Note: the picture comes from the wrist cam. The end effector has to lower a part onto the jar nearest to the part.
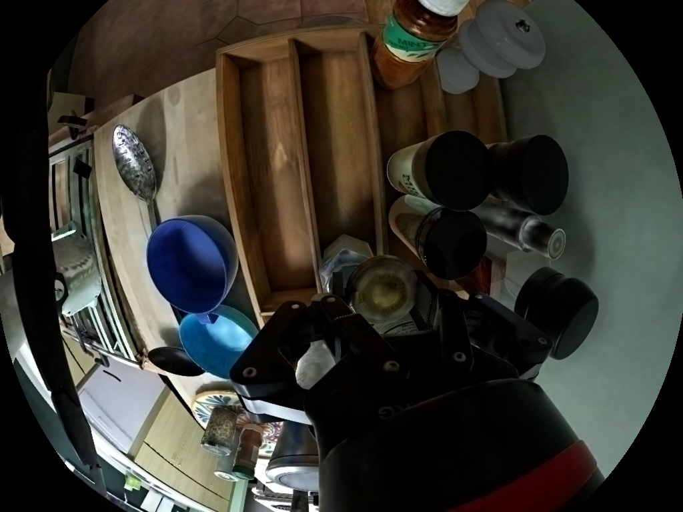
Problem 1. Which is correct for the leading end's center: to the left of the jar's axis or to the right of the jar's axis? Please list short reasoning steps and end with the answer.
Leading end at [382, 289], jar at [352, 291]
Gap along the axis ≈ 20.2 mm
Pushed straight on, it lands at [377, 277]
Its miss has a component of 27.6 px right
Scale that way ≈ 1.31 px/mm
Offset = 27.6 / 1.31 = 21.1 mm
So: Right

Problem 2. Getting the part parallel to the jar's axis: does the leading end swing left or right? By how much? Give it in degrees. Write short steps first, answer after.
Leading end at [382, 289]
10 mm back along its center line: [385, 296]
If it were straight, that would be at [385, 297]
The difference has a component of 0.3 px right
At about 1.54 px/mm, that's 0.3 / 1.54 = 0.2 mm
Its back end leans asin(0.2 / 10) = 1° that way, so its leading end points left
So: Right, 1 degree

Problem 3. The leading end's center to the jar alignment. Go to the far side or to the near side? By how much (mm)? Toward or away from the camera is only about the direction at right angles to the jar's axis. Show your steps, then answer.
Leading end at [382, 289], jar at [352, 291]
Gap along the axis ≈ 20.2 mm
Pushed straight on, it lands at [377, 277]
Its miss has a component of 6.2 px to the near side
Scale that way ≈ 1.16 px/mm
Offset = 6.2 / 1.16 = 5.3 mm
So: Far side, 5.3 mm

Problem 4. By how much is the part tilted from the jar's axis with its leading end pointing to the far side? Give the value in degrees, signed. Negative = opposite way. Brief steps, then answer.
Leading end at [382, 289]
10 mm back along its center line: [385, 296]
If it were straight, that would be at [385, 297]
The difference has a component of 0.8 px to the near side
At about 1.31 px/mm, that's 0.8 / 1.31 = 0.6 mm
Its back end leans asin(0.6 / 10) = 3° that way, so its leading end points to the far side
So: 3
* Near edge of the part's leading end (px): [373, 256]
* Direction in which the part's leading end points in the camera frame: [-0.04, -0.27, 0.96]
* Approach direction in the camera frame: [-0.04, -0.33, 0.94]
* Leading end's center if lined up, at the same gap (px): [354, 304]
